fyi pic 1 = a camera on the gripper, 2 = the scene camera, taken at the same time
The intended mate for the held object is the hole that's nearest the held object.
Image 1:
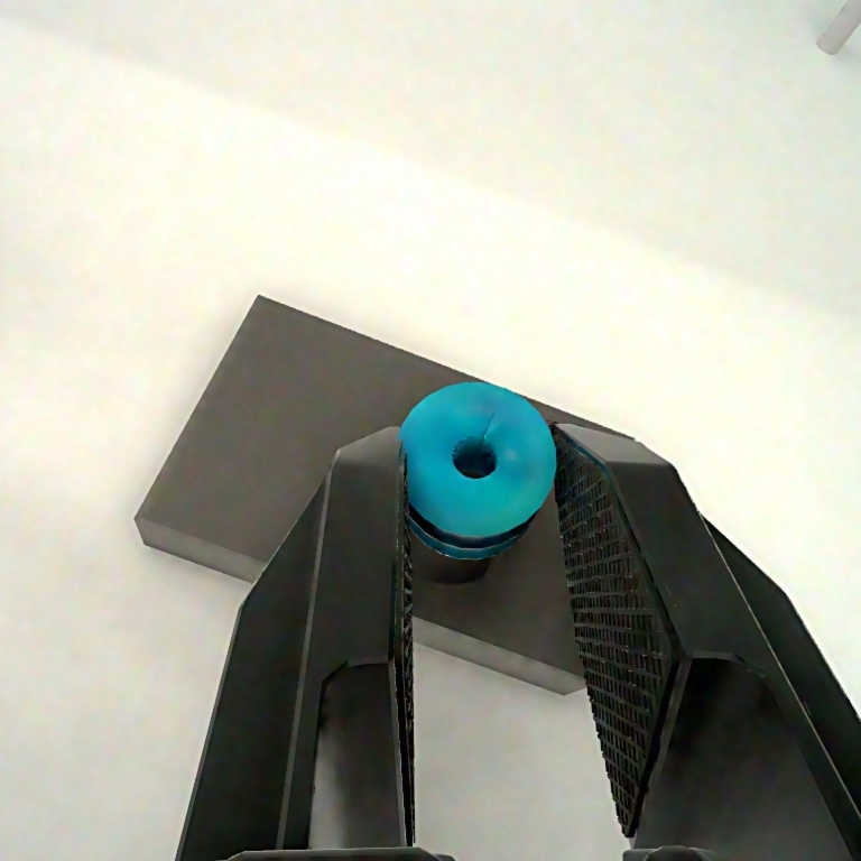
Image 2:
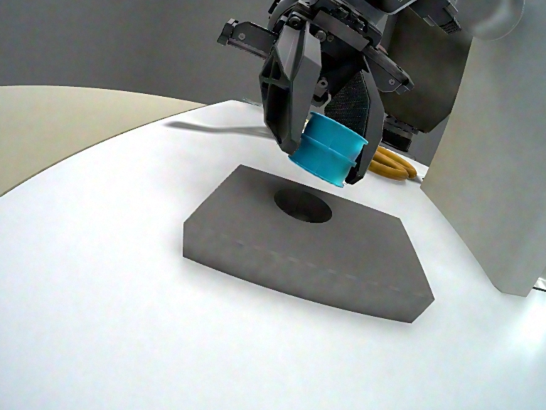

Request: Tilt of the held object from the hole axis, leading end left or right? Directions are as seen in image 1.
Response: Right
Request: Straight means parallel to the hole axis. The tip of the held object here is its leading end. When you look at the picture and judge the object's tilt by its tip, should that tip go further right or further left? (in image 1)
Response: The tip should go further left.
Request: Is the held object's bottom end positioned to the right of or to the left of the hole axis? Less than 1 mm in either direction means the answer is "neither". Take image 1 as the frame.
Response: neither
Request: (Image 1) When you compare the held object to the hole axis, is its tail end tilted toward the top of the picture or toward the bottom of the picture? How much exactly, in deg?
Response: Down, 7°
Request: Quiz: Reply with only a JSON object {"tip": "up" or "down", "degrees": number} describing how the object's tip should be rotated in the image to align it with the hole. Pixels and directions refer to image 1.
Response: {"tip": "down", "degrees": 7}
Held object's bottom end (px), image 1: (468, 490)
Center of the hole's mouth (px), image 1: (448, 520)
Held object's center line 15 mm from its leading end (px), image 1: (474, 459)
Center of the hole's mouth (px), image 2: (303, 204)
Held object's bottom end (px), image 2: (315, 171)
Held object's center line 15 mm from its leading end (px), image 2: (337, 130)
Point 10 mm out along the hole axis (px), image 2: (313, 178)
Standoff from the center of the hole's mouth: 13 mm
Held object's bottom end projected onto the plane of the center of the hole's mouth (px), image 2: (303, 204)
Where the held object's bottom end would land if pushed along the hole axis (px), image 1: (448, 520)
